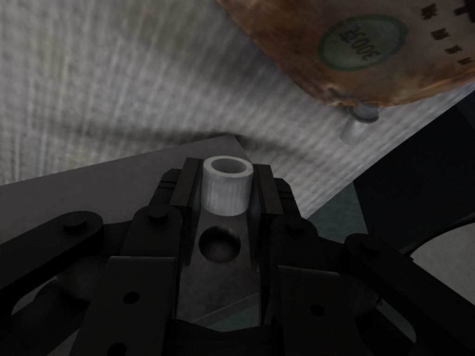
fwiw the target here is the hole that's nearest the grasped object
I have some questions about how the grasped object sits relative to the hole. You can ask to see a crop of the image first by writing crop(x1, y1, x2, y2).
crop(170, 140, 330, 300)
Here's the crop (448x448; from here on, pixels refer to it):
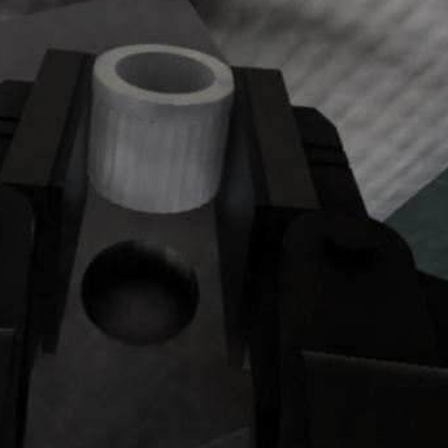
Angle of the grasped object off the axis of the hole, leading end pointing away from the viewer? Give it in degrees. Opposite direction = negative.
-22
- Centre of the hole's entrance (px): (140, 290)
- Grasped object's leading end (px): (153, 178)
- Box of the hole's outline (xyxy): [80, 239, 199, 345]
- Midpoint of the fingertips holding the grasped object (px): (157, 143)
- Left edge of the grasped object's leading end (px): (87, 171)
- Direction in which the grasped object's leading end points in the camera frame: [-0.11, 0.89, 0.44]
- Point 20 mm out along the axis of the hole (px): (148, 223)
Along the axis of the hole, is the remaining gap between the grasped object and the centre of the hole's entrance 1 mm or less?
No
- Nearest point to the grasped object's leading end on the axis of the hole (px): (153, 178)
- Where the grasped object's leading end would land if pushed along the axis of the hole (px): (141, 290)
